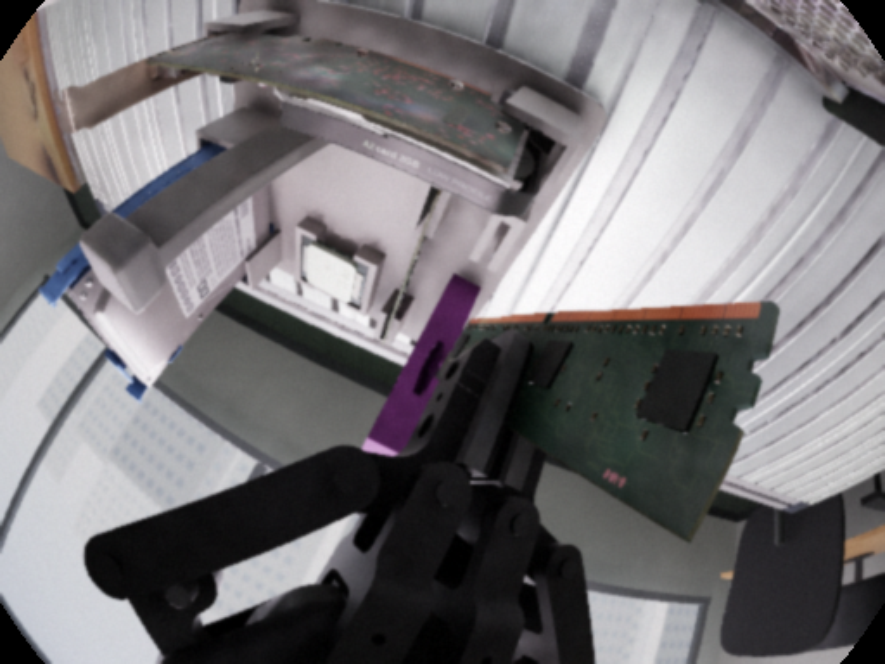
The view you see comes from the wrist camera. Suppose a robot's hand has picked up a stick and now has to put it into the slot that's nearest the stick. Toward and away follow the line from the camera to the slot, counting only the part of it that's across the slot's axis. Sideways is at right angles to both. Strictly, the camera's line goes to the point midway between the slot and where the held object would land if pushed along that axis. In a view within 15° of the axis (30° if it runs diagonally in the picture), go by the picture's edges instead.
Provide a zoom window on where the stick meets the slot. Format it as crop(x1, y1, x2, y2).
crop(360, 120, 810, 570)
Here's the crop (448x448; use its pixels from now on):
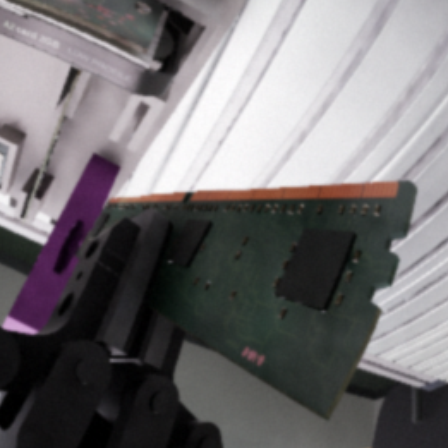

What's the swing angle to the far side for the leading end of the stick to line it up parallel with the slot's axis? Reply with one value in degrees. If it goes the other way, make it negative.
-31

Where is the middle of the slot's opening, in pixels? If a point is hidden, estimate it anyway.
(70, 245)

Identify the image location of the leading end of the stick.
(93, 227)

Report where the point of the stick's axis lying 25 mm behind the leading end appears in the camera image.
(109, 231)

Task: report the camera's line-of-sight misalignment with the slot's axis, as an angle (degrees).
32°

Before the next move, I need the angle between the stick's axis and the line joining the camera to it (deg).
15°

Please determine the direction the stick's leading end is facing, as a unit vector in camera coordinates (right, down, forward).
[-0.22, -0.01, 0.98]

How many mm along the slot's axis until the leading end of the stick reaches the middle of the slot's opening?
26.9 mm

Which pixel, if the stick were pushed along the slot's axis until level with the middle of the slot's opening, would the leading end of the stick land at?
(75, 253)
